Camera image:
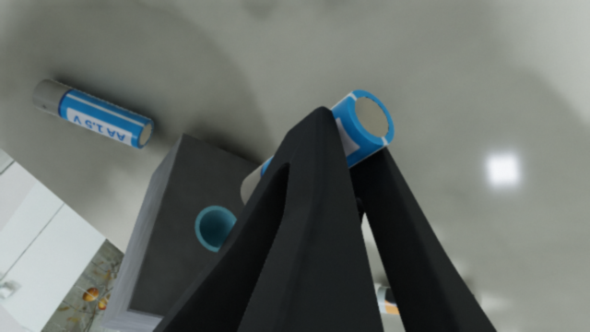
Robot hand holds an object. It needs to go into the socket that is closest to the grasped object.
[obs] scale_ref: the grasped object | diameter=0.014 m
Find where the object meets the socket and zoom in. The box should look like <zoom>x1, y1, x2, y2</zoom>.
<zoom>170, 50, 400, 280</zoom>
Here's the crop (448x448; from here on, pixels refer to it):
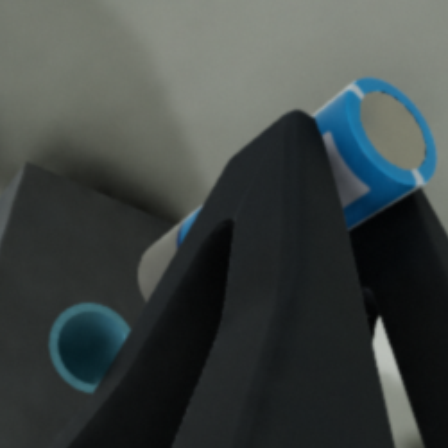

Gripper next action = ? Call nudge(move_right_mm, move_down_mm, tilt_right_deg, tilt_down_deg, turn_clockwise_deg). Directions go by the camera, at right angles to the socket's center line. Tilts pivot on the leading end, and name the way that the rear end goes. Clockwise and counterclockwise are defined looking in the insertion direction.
nudge(2.0, -1.0, 0, 0, 0)

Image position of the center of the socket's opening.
(94,347)

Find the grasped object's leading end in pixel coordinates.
(172,286)

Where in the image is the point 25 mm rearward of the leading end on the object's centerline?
(264,221)

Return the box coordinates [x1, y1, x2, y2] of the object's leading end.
[133, 246, 209, 327]

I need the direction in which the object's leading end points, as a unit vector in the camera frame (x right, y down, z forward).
[-0.56, 0.41, 0.72]

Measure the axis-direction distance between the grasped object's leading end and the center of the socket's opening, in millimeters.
34.5

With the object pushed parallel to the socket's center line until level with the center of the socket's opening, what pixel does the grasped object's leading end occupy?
(84,350)

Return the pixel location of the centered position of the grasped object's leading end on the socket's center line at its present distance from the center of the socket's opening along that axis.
(183,283)

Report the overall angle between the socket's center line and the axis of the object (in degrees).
0
